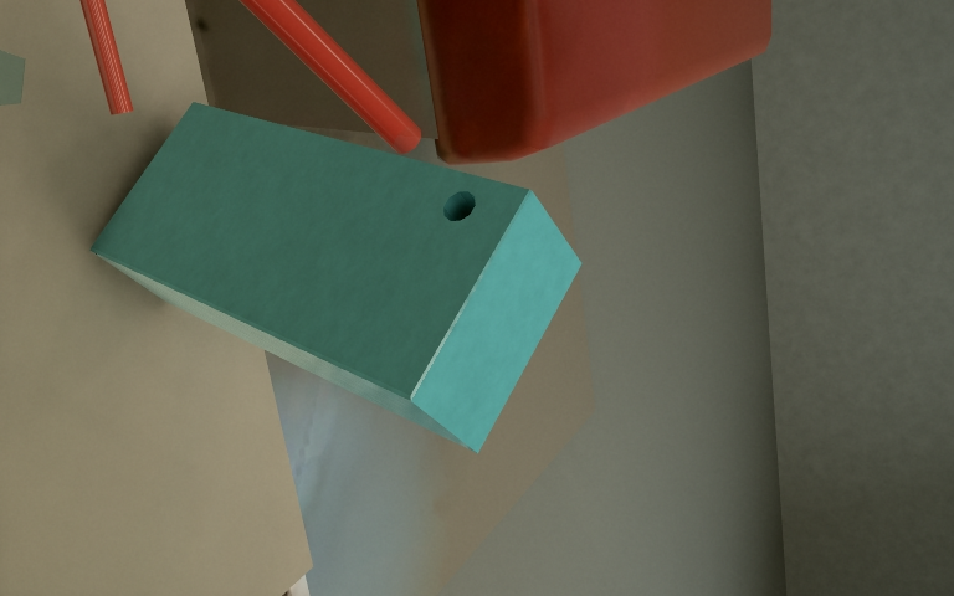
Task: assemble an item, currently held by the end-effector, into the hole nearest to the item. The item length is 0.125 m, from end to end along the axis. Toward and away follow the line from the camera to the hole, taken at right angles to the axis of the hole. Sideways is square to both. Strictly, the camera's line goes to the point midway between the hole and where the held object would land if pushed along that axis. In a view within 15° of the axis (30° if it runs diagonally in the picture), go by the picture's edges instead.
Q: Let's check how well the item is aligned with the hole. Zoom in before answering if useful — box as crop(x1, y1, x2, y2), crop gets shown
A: crop(230, 0, 580, 350)
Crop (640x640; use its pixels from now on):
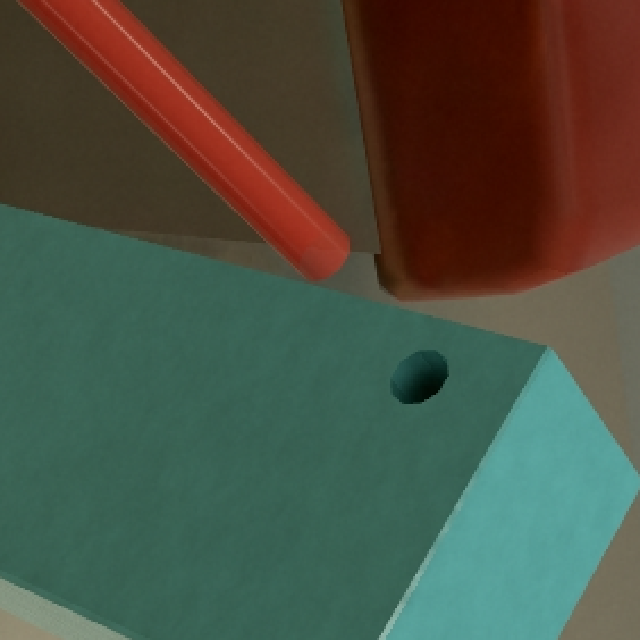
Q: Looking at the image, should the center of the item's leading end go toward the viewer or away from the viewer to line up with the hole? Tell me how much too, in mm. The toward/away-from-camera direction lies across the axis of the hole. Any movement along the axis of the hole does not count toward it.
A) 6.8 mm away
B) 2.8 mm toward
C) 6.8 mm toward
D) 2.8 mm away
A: A
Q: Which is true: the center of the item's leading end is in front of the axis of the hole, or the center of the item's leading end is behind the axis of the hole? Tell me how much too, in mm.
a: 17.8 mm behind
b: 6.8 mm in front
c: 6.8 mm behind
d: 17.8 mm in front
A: b
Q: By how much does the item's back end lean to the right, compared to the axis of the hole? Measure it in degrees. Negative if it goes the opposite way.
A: -5
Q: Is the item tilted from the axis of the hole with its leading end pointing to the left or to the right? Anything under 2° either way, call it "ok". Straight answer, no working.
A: right
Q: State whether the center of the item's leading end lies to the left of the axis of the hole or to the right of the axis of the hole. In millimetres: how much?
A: 0.3 mm right
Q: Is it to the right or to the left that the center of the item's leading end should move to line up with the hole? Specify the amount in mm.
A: 0.3 mm left
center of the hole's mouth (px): [419, 376]
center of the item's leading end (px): [324, 255]
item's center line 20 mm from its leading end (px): [186, 118]
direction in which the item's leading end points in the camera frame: [0.51, 0.43, 0.74]
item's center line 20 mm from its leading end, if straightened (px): [205, 108]
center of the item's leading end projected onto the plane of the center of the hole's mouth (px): [452, 412]
